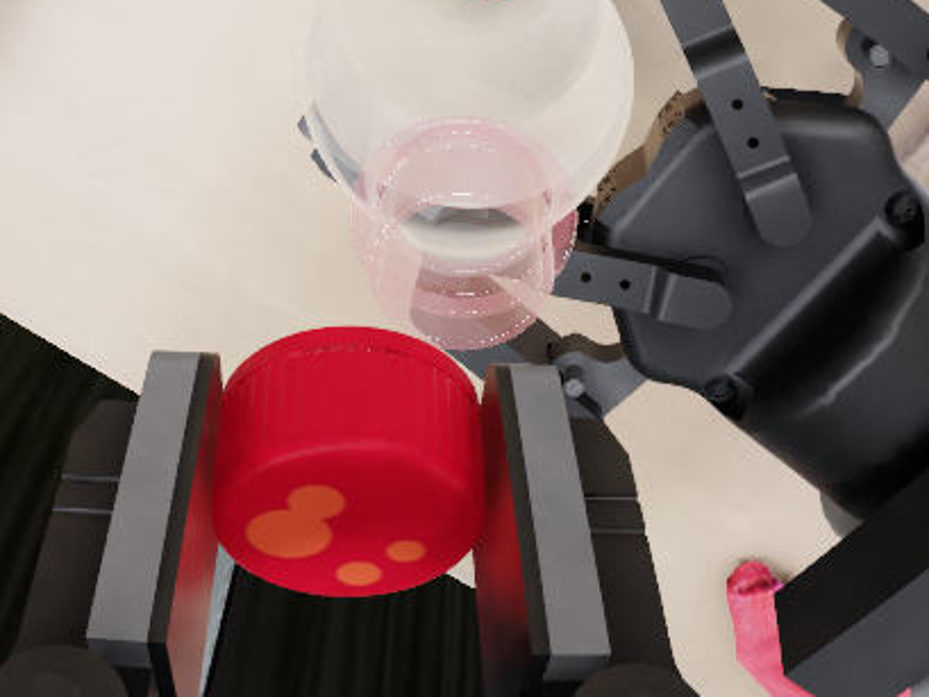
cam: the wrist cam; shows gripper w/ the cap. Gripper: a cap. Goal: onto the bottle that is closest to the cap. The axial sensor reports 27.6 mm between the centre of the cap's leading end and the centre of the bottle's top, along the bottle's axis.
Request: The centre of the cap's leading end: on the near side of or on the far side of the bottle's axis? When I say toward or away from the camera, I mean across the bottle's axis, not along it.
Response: far side
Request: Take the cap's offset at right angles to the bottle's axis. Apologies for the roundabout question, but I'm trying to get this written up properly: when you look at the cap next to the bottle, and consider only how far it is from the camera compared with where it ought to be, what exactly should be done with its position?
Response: Move it closer to the camera
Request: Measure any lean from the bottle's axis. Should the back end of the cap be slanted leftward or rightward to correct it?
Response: It should be slanted leftward.
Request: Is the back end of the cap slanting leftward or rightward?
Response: It slants rightward.
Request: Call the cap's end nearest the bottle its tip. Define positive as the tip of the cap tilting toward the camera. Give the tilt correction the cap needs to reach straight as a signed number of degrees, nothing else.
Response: -10
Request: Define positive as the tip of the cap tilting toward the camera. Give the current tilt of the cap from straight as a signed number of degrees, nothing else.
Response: 10
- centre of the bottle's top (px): [461, 275]
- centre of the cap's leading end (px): [349, 416]
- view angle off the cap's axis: 50 degrees
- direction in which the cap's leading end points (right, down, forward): [0.01, -0.79, 0.62]
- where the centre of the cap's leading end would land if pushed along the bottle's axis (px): [367, 287]
